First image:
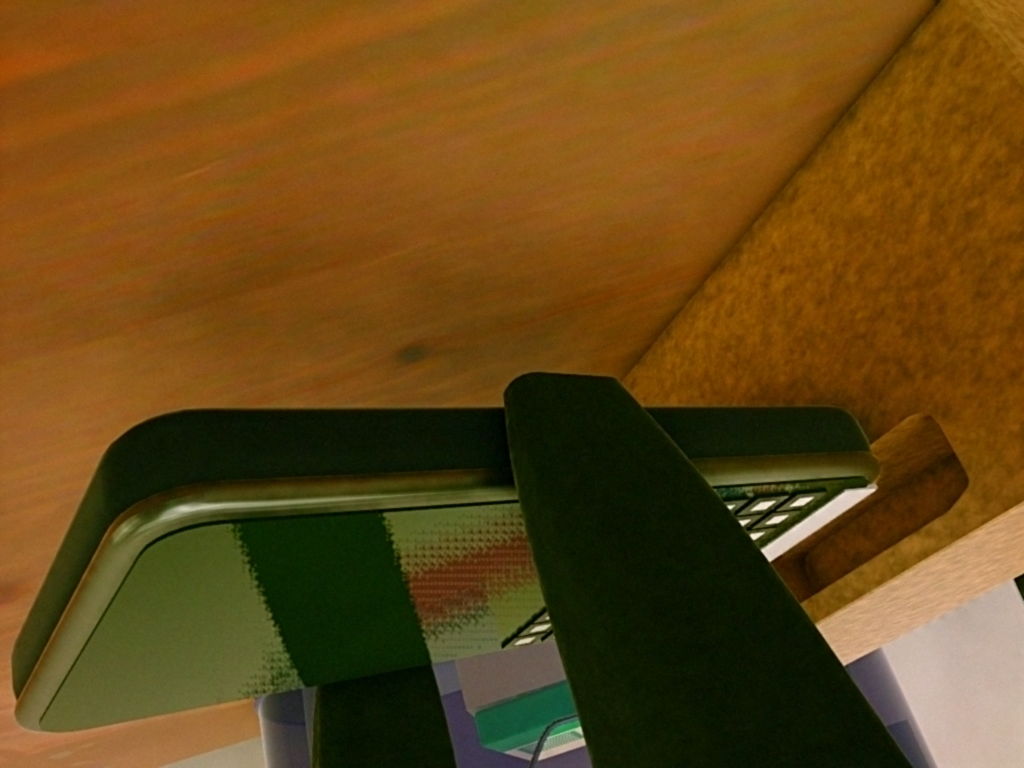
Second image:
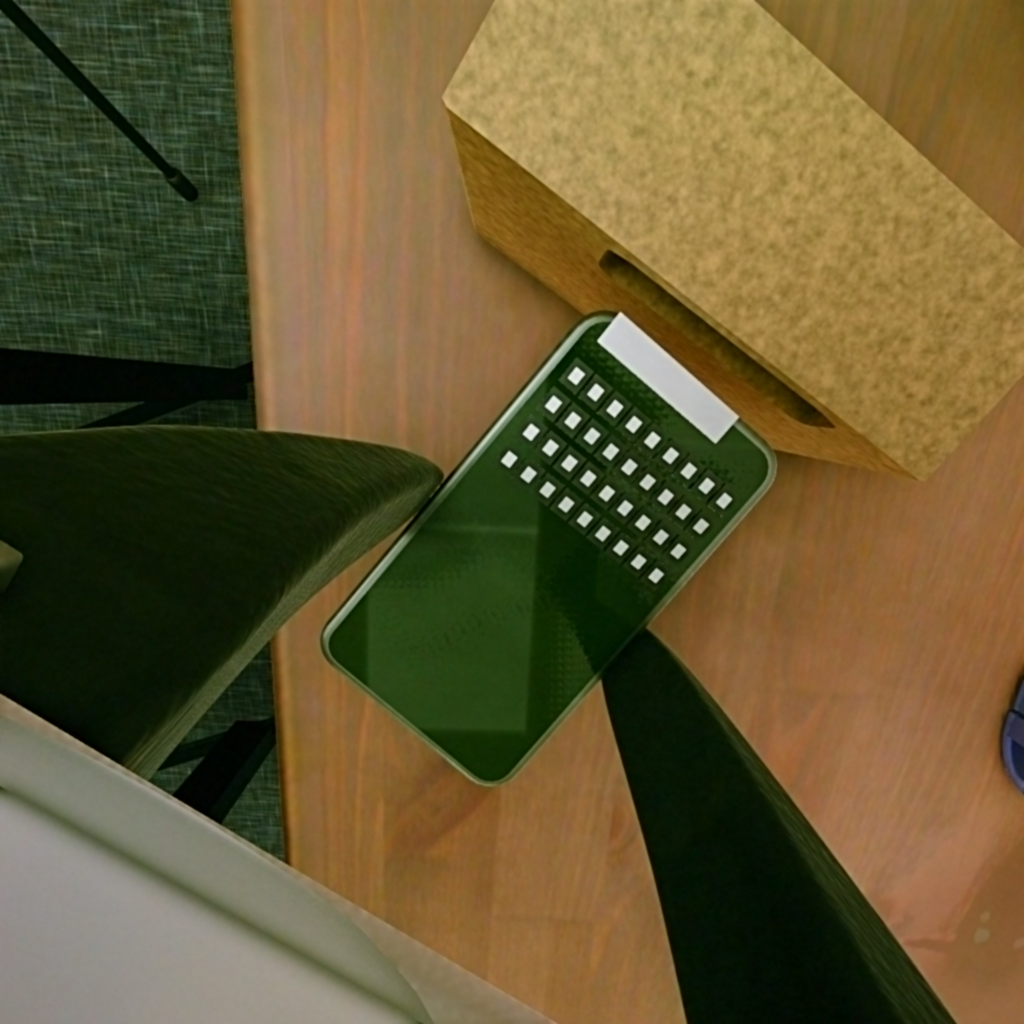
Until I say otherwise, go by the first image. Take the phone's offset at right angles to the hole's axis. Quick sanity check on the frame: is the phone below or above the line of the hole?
Above

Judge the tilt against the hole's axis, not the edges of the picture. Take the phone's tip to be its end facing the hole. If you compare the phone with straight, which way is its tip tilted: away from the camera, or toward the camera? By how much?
Away from the camera, 4 degrees

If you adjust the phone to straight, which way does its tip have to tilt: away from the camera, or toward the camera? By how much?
Toward the camera, 4 degrees

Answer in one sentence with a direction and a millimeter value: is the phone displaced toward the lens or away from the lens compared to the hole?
It is displaced 2.9 mm away from the lens.
